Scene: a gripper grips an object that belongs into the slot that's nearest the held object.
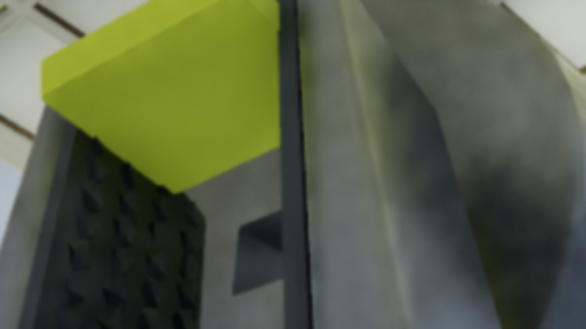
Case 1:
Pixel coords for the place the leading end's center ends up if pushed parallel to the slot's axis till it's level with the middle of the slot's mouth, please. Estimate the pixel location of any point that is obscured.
(354, 202)
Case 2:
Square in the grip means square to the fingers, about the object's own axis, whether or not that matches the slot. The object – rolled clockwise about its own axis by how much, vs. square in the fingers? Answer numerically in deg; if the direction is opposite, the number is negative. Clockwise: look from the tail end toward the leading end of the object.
-1
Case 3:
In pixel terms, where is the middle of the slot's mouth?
(321, 228)
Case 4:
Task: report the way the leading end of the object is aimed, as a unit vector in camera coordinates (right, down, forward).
[0.56, 0.53, 0.63]
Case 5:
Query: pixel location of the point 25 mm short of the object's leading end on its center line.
(131, 27)
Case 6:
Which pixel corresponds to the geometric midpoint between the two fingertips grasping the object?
(239, 111)
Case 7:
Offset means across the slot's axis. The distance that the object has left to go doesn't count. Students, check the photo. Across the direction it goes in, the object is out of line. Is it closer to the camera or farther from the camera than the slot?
Closer
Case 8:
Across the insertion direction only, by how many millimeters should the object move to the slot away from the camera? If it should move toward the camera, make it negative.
+2.5 mm
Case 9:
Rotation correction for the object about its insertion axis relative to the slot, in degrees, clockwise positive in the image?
+11
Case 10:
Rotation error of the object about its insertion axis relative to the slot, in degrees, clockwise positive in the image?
-11
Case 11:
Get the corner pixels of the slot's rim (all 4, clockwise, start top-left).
(238, 226), (420, 153), (422, 230), (231, 296)
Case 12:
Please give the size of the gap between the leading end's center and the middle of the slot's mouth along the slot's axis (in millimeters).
17.2 mm
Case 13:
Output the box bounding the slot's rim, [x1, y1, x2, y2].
[231, 153, 422, 296]
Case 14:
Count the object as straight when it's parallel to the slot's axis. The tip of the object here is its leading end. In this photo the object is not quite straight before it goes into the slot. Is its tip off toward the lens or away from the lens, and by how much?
Away from the lens, 13°
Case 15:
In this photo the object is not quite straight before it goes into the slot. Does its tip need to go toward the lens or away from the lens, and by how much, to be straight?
Toward the lens, 13°
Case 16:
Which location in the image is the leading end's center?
(258, 137)
